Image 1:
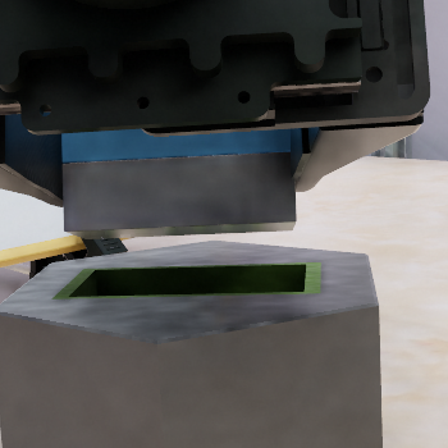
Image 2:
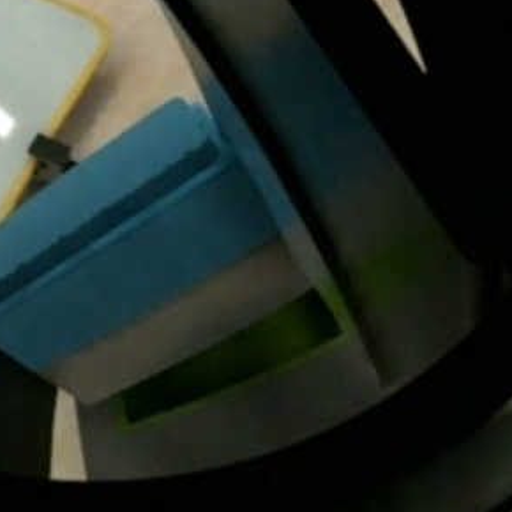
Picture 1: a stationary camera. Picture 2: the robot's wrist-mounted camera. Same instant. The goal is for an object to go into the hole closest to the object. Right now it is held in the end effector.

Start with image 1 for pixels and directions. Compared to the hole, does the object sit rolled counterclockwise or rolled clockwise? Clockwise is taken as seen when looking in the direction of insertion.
counterclockwise

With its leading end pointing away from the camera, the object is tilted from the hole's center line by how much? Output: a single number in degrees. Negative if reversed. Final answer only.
-15

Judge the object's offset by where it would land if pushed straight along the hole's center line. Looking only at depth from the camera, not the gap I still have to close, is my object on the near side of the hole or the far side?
It's on the far side.

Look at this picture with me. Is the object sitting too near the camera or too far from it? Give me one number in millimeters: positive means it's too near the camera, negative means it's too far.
-5 mm

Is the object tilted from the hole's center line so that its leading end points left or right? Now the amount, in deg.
left, 1 deg

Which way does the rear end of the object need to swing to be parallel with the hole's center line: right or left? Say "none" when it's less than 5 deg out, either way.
none

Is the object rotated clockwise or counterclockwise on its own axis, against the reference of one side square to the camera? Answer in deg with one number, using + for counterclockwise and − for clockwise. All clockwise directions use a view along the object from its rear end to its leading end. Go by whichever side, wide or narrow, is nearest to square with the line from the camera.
-5

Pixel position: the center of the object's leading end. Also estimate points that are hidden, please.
(183, 231)

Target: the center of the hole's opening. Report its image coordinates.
(191, 279)

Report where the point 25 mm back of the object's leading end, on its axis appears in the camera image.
(180, 145)

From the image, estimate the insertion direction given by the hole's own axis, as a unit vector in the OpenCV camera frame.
[0.07, 0.98, 0.18]

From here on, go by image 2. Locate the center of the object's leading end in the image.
(181, 308)

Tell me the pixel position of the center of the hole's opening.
(213, 333)

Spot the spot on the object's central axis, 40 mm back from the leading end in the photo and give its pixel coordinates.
(82, 203)

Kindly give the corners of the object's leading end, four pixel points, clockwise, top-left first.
(84, 319), (266, 210), (315, 286), (87, 406)

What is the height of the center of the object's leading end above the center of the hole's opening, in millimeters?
13 mm

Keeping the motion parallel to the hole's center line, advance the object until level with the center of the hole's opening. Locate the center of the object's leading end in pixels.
(202, 323)

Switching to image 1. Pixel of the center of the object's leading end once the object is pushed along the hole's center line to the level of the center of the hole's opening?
(186, 276)

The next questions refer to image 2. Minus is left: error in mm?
-3 mm

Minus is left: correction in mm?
3 mm
